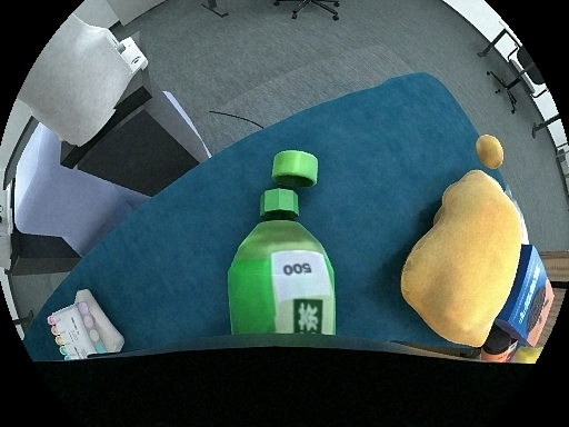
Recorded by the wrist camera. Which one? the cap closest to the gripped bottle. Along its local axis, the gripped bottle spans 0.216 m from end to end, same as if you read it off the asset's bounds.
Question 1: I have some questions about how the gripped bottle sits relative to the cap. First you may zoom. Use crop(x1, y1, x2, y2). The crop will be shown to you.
crop(170, 100, 370, 300)
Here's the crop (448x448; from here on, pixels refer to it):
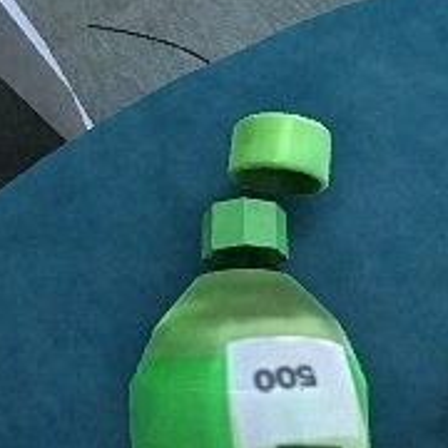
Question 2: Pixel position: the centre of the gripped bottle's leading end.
(244, 214)
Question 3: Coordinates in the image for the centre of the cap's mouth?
(277, 181)
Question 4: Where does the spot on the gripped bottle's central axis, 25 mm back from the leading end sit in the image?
(245, 293)
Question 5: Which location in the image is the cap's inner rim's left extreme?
(233, 176)
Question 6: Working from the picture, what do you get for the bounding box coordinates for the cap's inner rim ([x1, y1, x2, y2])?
[233, 167, 322, 194]
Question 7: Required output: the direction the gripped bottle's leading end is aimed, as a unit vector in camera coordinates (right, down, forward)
[-0.02, -0.95, 0.30]
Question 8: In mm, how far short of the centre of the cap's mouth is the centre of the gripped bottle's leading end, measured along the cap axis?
10.1 mm
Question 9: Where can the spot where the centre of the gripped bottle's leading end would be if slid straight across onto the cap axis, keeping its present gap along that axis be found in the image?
(274, 213)
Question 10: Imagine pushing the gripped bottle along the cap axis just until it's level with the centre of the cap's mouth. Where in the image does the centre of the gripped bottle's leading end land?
(248, 183)
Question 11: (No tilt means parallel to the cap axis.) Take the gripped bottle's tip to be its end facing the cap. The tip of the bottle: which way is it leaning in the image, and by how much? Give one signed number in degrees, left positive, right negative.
7.4°
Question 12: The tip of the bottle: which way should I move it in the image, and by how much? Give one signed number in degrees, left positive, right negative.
-7.4°
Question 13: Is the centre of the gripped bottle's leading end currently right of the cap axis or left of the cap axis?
Left
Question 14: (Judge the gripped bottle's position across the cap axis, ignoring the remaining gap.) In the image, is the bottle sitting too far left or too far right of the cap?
Left
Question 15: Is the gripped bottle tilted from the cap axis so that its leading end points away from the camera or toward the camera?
Away
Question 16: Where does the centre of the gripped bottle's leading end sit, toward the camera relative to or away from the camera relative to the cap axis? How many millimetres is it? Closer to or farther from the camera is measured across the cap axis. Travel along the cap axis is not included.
Can't tell exactly from this view: probably between 1.0 mm away and 12.0 mm away. A closer look or another angle would help.
